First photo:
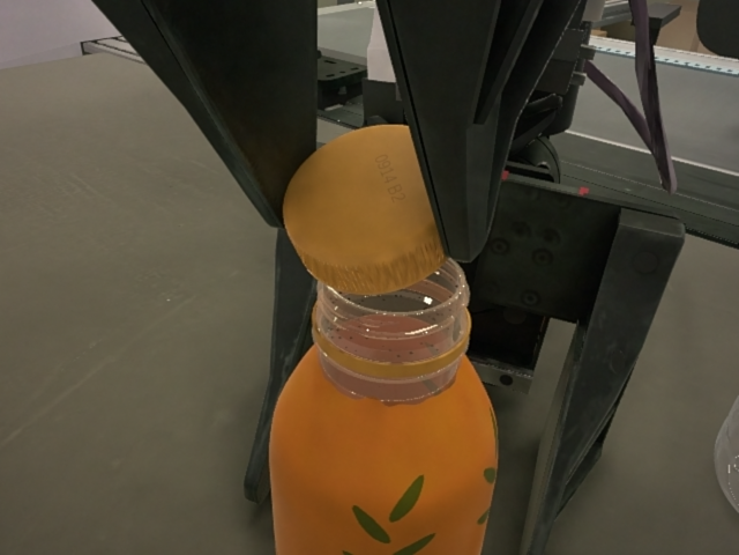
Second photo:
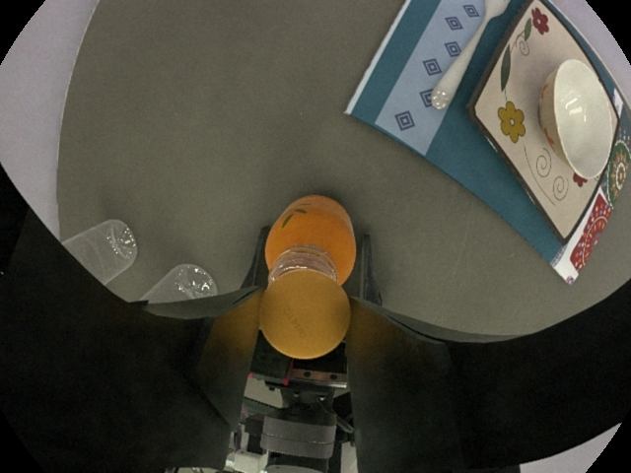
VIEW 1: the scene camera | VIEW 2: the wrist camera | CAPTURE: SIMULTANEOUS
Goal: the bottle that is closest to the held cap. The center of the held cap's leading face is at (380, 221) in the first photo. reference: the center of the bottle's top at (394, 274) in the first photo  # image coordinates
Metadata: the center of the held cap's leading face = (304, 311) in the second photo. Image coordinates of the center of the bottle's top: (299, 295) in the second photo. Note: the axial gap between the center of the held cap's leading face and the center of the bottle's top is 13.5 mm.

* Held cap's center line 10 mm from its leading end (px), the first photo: (369, 192)
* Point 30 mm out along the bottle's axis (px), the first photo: (401, 155)
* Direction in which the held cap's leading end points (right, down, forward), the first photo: [0.26, 0.56, 0.79]
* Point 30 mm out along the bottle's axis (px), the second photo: (290, 334)
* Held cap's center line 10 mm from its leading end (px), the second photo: (305, 315)
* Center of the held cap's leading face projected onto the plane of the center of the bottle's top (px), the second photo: (307, 295)
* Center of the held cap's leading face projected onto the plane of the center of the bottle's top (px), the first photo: (378, 271)
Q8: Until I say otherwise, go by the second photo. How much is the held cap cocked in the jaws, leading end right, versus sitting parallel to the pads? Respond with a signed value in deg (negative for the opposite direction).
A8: 0.0
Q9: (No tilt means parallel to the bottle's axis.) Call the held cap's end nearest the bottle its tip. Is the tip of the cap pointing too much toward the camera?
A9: No
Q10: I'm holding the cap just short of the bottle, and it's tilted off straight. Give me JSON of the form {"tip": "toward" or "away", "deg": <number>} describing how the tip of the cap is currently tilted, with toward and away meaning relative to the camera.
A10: {"tip": "away", "deg": 27.8}
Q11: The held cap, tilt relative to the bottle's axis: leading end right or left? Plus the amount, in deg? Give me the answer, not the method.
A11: Left, 3.5 degrees
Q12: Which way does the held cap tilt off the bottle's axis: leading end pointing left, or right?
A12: Left
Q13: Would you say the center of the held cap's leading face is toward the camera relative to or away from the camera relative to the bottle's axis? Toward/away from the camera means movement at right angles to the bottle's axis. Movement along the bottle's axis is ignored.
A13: Toward
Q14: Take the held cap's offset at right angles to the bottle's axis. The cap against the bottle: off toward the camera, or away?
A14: toward the camera
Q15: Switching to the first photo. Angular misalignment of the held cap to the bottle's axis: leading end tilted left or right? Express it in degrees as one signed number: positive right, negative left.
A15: +15.4
